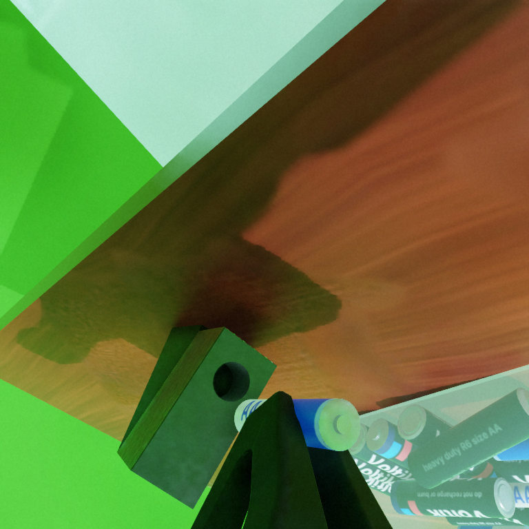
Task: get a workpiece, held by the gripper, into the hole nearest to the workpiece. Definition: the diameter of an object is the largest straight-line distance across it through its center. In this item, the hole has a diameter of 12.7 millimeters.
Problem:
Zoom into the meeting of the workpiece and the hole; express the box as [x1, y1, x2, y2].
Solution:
[180, 320, 340, 480]
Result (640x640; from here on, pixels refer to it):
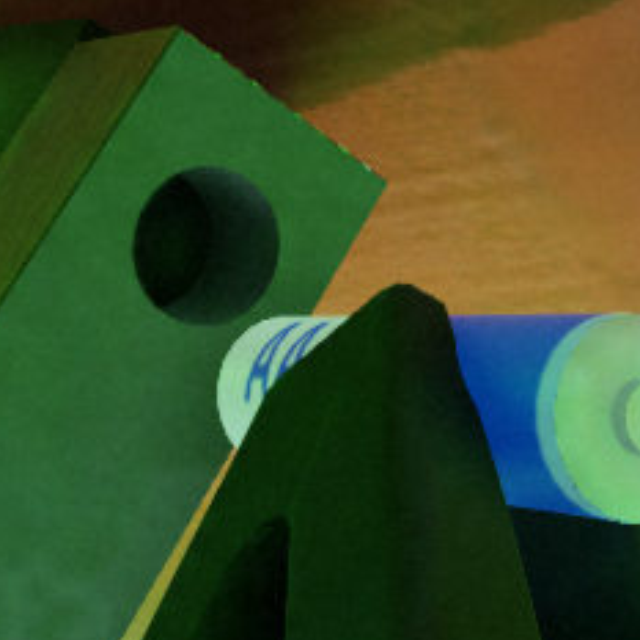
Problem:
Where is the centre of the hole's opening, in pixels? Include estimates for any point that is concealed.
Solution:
[207, 245]
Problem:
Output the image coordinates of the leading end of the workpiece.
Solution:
[281, 392]
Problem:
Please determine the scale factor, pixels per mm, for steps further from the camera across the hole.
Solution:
11.5
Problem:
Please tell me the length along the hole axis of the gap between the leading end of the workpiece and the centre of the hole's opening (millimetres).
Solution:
22
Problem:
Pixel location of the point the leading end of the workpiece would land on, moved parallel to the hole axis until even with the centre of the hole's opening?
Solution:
[179, 361]
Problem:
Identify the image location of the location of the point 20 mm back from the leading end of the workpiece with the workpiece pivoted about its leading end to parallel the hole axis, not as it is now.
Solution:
[403, 428]
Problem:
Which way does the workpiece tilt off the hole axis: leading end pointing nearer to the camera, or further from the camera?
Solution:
nearer
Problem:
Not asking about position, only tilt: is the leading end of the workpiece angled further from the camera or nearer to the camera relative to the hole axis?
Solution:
nearer
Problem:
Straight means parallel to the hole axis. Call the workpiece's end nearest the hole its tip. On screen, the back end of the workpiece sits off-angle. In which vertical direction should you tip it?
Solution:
Down
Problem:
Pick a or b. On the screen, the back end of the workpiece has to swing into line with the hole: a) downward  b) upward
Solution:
a
